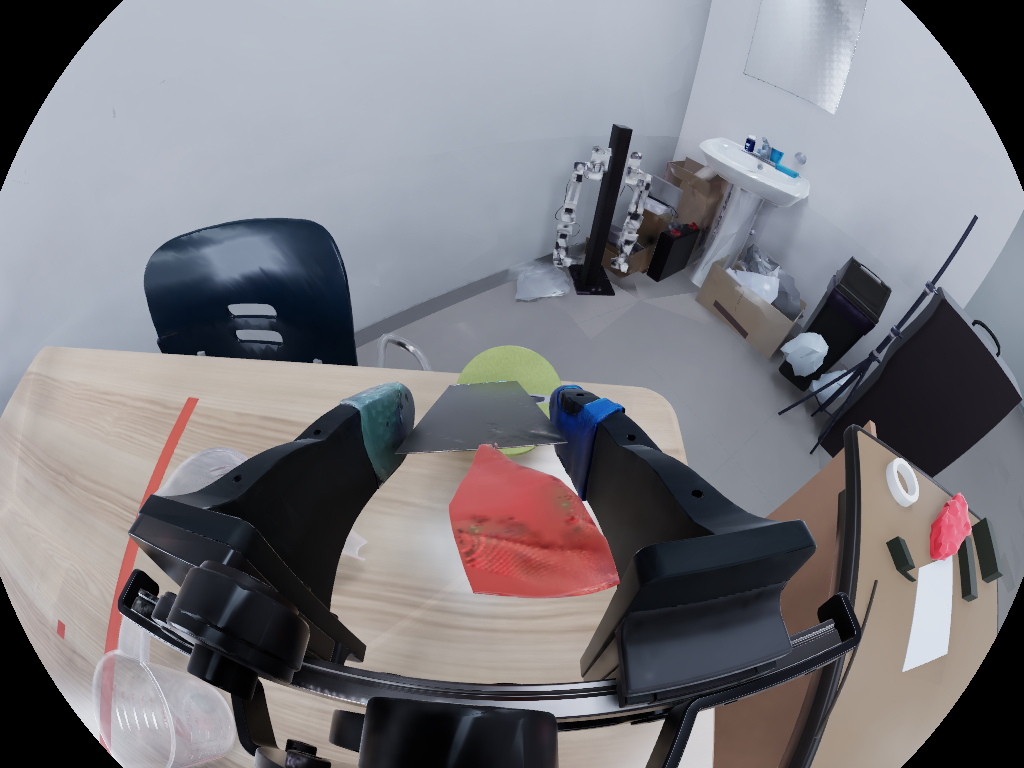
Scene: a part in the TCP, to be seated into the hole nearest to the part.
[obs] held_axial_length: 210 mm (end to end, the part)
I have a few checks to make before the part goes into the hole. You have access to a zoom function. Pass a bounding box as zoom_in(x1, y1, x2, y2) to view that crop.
zoom_in(360, 310, 590, 540)
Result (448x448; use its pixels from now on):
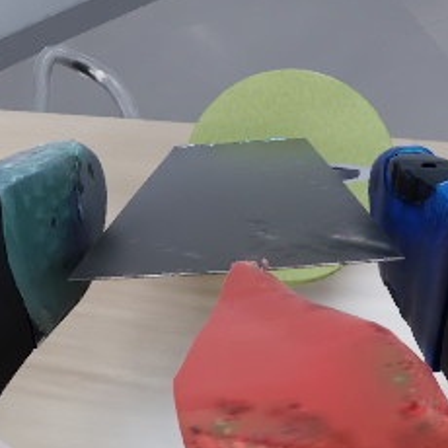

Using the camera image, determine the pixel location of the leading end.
(239, 142)

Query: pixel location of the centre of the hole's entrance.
(290, 177)

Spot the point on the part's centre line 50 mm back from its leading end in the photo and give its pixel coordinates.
(243, 162)

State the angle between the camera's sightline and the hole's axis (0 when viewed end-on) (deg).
9°

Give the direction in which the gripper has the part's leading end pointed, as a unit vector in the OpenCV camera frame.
[-0.09, -0.10, 0.99]

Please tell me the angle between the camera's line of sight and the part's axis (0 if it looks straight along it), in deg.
6°

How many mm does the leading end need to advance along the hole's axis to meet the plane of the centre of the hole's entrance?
Hard to tell from nearly end-on: roughly 0 to 23 mm. A side view would settle it.

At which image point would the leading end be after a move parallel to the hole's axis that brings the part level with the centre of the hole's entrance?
(239, 138)

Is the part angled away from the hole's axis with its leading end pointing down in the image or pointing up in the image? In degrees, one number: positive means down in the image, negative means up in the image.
-1

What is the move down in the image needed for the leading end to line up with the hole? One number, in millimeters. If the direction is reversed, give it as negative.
14
